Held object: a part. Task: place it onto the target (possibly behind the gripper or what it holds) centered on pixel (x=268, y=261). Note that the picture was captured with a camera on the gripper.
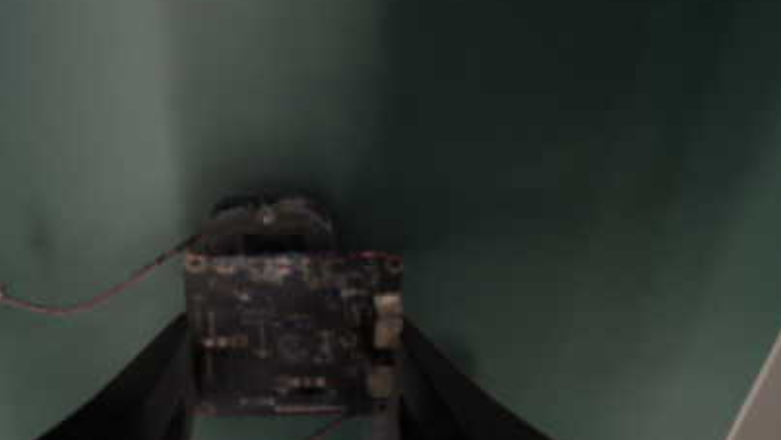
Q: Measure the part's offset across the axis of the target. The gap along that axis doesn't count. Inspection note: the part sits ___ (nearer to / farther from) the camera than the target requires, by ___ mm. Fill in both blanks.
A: Farther from, 8.1 mm
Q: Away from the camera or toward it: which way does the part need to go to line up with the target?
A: toward
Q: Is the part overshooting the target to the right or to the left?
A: right
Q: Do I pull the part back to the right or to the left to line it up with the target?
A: left
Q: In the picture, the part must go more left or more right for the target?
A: More left
